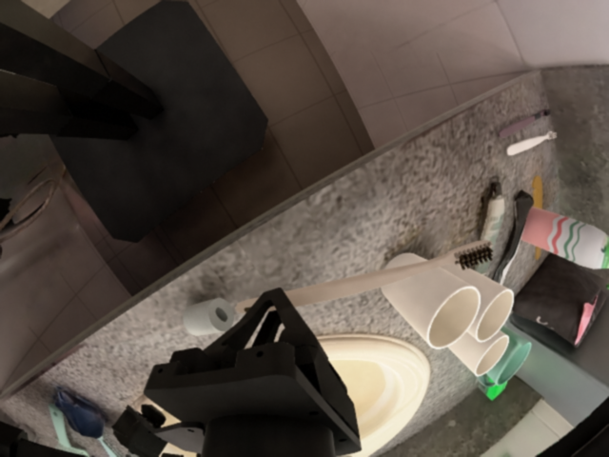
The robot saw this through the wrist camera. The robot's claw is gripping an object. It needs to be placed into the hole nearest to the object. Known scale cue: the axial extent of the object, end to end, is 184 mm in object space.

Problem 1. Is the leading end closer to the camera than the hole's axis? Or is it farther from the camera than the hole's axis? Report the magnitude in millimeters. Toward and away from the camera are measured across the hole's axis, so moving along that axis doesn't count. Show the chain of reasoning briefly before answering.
Leading end at [236, 308], hole at [221, 314]
Gap along the axis ≈ 19.1 mm
Pushed straight in, it lands at [220, 312]
Its miss has a component of 0.4 px closer to the camera
Scale that way ≈ 0.9 px/mm
Offset = 0.4 / 0.9 = 0.4 mm
Answer: Closer, 0.4 mm
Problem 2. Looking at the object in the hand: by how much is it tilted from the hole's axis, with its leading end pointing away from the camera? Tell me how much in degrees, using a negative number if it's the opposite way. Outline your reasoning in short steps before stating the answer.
Leading end at [236, 308]
50 mm back along its center line: [297, 297]
If it were straight, that would be at [290, 294]
The difference has a component of 6.6 px farther from the camera
At about 0.79 px/mm, that's 6.6 / 0.79 = 8.4 mm
Its back end leans asin(8.4 / 50) = 10° that way, so its leading end points closer to the camera
Answer: -10
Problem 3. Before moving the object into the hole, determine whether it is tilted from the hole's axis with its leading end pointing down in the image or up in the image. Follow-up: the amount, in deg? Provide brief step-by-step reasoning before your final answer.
Leading end at [236, 308]
50 mm back along its center line: [297, 297]
If it were straight, that would be at [290, 294]
The difference has a component of 4.7 px down in the image
At about 1.49 px/mm, that's 4.7 / 1.49 = 3.2 mm
Its back end leans asin(3.2 / 50) = 4° that way, so its leading end points up in the image
Answer: Up, 4°
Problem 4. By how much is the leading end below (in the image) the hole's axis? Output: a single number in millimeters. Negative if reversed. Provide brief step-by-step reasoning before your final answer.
Leading end at [236, 308], hole at [221, 314]
Gap along the axis ≈ 19.1 mm
Pushed straight in, it lands at [220, 312]
Its miss has a component of 2.0 px up in the image
Scale that way ≈ 1.24 px/mm
Offset = 2.0 / 1.24 = 1.6 mm
Answer: -1.6
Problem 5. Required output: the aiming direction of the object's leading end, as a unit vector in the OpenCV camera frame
[-0.92, 0.28, 0.28]
